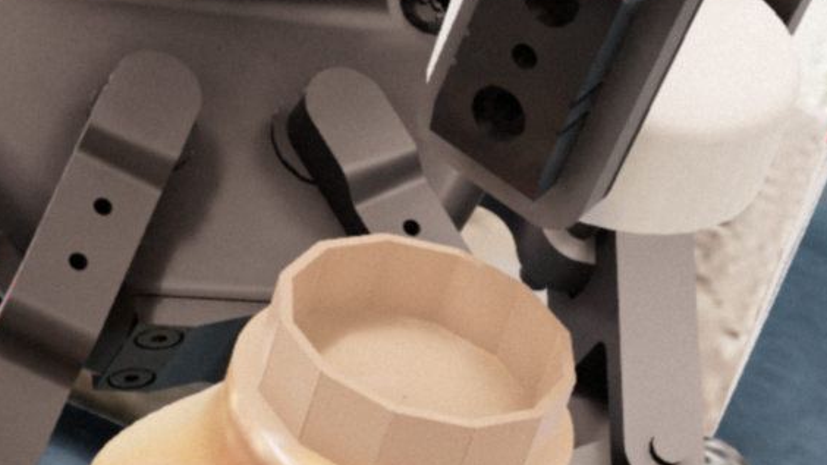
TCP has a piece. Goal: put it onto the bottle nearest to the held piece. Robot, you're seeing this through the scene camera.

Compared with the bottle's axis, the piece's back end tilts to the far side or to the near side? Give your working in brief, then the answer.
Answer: Bottom at [596, 124]
10 mm back along its center line: [621, 55]
If it were straight, that would be at [622, 53]
The difference has a component of 2.3 px to the near side
At about 4.22 px/mm, that's 2.3 / 4.22 = 0.5 mm
Its back end leans asin(0.5 / 10) = 3° that way, so its bottom points to the far side
So: Near side
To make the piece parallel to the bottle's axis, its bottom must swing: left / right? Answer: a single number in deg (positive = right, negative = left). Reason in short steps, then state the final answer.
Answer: Bottom at [596, 124]
10 mm back along its center line: [621, 55]
If it were straight, that would be at [622, 53]
The difference has a component of 0.4 px left
At about 8.75 px/mm, that's 0.4 / 8.75 = 0.0 mm
Its back end leans asin(0.0 / 10) = 0° that way
So: 0
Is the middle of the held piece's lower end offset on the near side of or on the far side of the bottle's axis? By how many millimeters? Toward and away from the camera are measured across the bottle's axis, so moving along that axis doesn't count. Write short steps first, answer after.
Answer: Bottom at [596, 124], bottle at [429, 326]
Gap along the axis ≈ 19.7 mm
Pushed straight on, it lands at [545, 258]
Its miss has a component of 104.2 px to the far side
Scale that way ≈ 4.74 px/mm
Offset = 104.2 / 4.74 = 22.0 mm
So: Far side, 22.0 mm
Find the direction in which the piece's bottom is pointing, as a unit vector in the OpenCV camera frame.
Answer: [-0.30, 0.76, 0.58]
